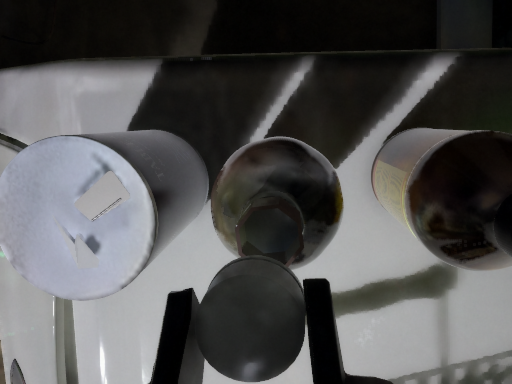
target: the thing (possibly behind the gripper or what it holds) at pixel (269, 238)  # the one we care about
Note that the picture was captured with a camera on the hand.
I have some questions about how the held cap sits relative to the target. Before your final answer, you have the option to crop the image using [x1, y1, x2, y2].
[150, 134, 400, 384]
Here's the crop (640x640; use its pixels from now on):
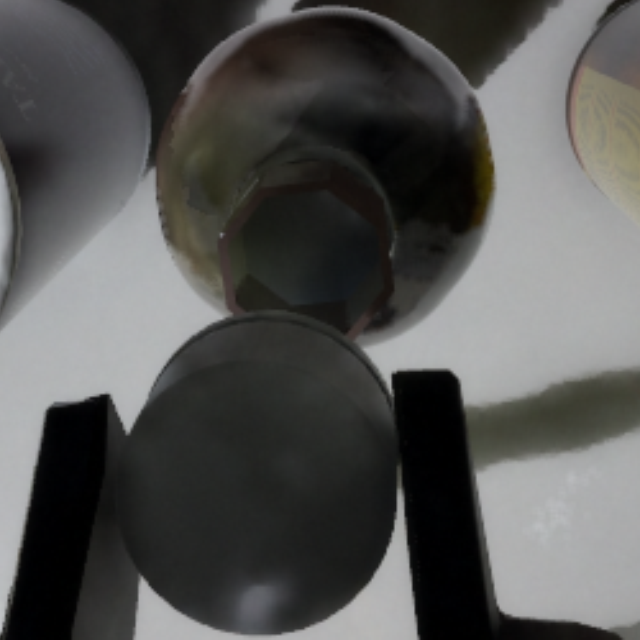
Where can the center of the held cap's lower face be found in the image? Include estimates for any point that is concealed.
(271, 435)
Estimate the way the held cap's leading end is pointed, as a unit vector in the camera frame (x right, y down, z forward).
[0.08, -0.10, 0.99]
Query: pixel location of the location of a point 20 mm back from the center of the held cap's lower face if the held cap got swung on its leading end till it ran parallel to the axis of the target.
(254, 515)
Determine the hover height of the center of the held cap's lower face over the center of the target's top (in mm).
25 mm
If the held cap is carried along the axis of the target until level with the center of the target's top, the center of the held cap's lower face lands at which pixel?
(286, 363)
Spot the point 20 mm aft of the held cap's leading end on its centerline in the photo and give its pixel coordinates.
(256, 504)
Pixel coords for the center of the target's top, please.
(305, 266)
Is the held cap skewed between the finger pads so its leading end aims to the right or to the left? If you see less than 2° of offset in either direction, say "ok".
ok
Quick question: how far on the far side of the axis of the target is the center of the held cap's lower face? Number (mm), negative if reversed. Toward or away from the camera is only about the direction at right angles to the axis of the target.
15
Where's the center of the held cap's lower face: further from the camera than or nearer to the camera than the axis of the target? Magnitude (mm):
further, 15 mm
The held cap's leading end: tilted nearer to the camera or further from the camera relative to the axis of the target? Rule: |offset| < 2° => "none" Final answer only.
further
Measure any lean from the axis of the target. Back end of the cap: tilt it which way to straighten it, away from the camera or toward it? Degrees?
Away from the camera, 4°
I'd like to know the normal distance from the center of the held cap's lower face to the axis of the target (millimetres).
15 mm
